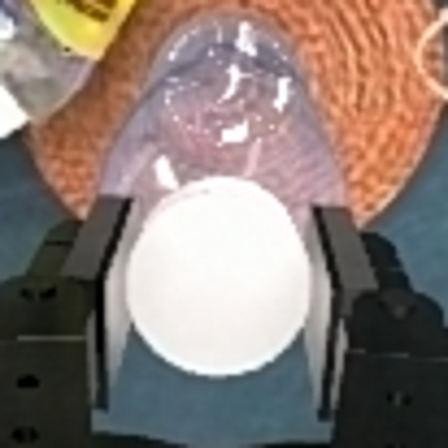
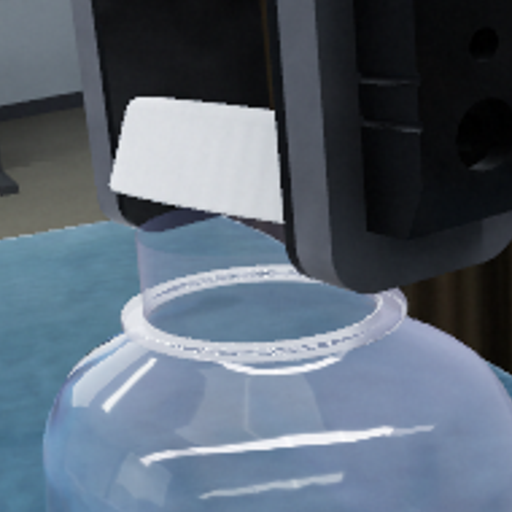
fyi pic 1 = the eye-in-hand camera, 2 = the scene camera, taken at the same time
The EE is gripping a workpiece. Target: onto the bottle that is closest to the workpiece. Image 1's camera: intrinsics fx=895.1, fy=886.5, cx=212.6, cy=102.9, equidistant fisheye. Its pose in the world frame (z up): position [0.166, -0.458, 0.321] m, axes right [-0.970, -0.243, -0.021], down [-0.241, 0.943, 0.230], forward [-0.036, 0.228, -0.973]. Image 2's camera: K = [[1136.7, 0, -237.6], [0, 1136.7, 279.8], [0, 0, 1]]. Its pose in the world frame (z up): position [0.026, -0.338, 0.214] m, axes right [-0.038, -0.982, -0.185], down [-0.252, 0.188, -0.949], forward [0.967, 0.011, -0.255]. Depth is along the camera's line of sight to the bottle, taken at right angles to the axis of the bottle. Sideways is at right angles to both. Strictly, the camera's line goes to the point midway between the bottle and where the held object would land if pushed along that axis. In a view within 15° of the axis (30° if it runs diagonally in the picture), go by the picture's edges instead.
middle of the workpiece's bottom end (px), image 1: (219, 279)
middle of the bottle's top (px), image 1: (218, 254)
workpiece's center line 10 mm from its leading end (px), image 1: (219, 285)
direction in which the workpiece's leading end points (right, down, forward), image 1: [0.01, 0.10, 1.00]
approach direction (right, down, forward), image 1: [0.02, -0.23, 0.97]
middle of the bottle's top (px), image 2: (256, 303)
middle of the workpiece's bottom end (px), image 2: (251, 209)
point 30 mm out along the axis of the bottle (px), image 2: (236, 48)
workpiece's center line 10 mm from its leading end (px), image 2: (269, 122)
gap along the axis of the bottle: 12 mm
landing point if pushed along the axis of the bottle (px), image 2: (258, 304)
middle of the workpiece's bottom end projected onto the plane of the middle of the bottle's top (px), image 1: (220, 254)

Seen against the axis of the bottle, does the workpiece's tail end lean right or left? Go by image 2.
right

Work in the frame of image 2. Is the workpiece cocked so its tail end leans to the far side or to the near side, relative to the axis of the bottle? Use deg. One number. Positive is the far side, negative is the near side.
11

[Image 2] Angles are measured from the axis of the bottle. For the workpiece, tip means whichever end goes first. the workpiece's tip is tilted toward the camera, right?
yes

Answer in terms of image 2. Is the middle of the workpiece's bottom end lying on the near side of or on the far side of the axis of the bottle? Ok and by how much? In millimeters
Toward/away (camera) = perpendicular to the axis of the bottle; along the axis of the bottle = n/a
0 mm

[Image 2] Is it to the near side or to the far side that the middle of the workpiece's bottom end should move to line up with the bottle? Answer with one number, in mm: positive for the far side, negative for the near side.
0
